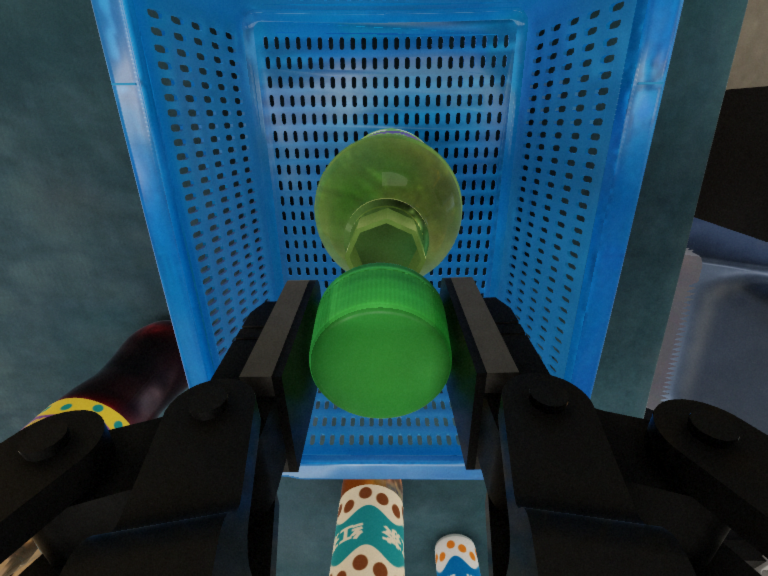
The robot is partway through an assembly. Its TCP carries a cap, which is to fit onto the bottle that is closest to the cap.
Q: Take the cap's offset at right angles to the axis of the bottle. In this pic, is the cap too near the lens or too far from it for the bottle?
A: Too far
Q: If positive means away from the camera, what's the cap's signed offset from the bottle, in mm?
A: +5 mm
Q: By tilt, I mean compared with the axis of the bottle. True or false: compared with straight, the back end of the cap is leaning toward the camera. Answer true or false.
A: false
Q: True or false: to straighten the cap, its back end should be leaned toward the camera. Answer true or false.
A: true
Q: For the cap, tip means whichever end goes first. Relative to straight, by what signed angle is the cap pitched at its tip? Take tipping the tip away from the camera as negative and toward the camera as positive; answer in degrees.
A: +4°
